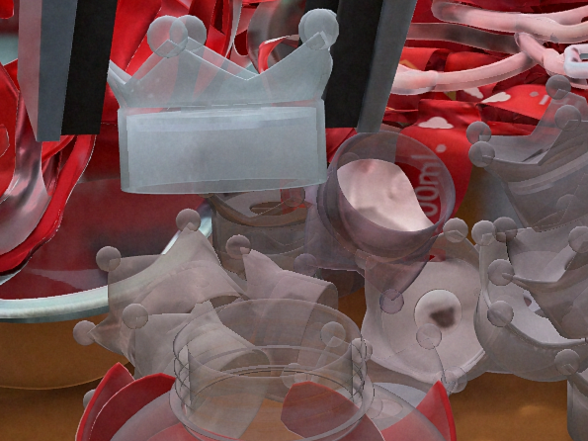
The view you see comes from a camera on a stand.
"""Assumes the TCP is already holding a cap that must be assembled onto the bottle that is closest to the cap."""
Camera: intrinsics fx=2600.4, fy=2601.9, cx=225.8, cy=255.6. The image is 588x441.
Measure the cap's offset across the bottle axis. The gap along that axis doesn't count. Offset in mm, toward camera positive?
7.2 mm
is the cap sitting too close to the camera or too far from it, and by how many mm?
too close to the camera, 7.2 mm
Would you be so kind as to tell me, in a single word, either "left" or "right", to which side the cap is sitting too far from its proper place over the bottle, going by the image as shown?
left
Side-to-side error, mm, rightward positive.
-7.0 mm
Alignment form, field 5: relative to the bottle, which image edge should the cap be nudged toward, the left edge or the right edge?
Right edge
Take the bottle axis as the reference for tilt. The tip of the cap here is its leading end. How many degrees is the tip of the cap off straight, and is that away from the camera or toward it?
20°, toward the camera
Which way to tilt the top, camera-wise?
Toward the camera.
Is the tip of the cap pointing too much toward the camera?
Yes
